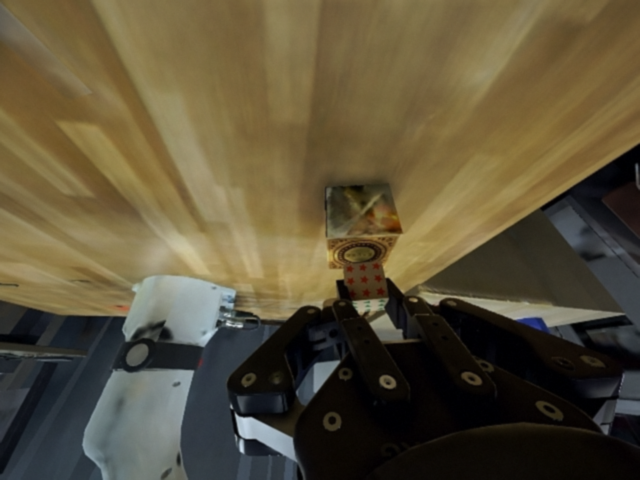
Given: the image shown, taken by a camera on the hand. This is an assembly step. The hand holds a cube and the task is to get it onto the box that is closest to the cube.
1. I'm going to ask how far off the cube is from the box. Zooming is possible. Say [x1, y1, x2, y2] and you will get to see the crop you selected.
[270, 160, 440, 330]
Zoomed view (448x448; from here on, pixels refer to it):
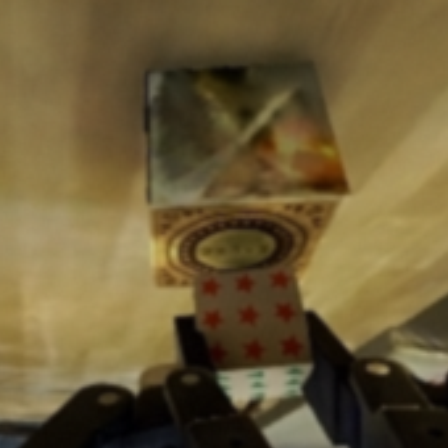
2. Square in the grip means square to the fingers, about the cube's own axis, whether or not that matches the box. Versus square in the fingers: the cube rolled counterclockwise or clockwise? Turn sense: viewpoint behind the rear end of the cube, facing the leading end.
counterclockwise
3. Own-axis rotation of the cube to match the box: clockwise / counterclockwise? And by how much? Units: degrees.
7° clockwise
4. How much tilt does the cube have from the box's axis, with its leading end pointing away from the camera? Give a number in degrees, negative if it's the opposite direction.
2
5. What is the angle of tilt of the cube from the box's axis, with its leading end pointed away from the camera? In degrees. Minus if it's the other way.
2
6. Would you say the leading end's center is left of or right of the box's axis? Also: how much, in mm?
0.8 mm right
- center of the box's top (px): (235, 249)
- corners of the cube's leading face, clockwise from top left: (191, 273), (294, 262), (289, 305), (200, 314)
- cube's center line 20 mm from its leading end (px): (252, 351)
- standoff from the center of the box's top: 15.2 mm
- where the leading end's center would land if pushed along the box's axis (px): (237, 249)
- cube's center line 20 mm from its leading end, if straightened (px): (251, 351)
